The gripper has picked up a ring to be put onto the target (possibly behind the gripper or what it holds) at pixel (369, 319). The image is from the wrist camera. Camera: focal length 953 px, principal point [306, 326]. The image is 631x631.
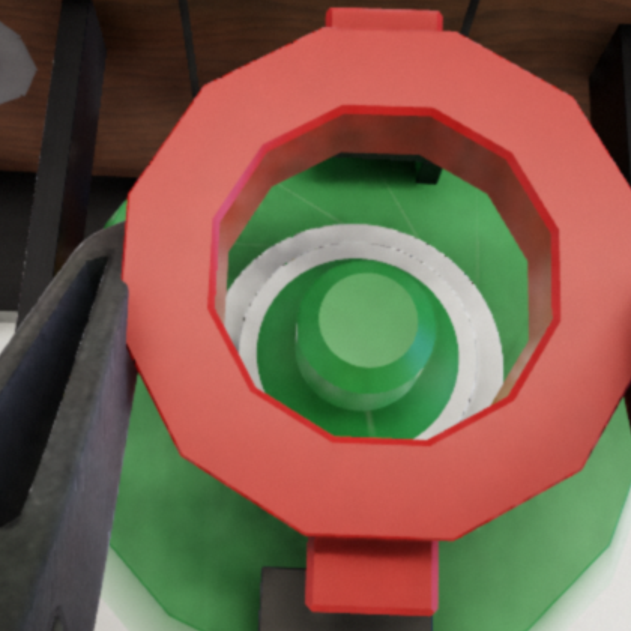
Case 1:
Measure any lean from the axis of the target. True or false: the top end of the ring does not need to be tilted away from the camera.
False
